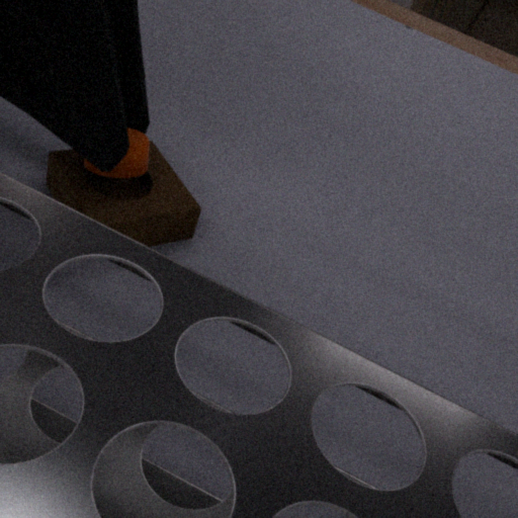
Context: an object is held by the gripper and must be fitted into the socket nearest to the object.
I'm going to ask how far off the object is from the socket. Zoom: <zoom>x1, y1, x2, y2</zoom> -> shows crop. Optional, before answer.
<zoom>30, 110, 180, 260</zoom>
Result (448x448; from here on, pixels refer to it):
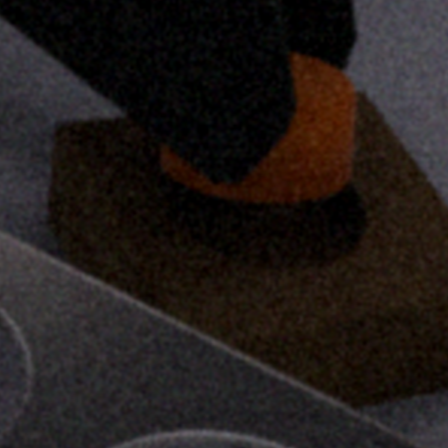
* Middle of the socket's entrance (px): (266, 203)
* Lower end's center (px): (256, 167)
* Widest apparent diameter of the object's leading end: 191 px
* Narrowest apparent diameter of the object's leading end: 67 px
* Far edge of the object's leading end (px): (265, 136)
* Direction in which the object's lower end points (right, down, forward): [-0.15, 0.88, 0.46]
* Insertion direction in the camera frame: [-0.28, 0.70, 0.65]
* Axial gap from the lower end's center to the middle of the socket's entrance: 4.5 mm
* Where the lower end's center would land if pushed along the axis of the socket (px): (250, 198)
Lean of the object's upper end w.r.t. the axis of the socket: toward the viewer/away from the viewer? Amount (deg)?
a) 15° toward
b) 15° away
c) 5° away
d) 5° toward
b
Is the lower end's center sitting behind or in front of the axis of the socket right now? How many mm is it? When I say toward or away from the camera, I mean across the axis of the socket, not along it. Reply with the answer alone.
Behind, 0.2 mm
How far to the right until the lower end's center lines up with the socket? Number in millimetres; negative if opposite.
+1.8
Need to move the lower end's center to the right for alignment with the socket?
Yes
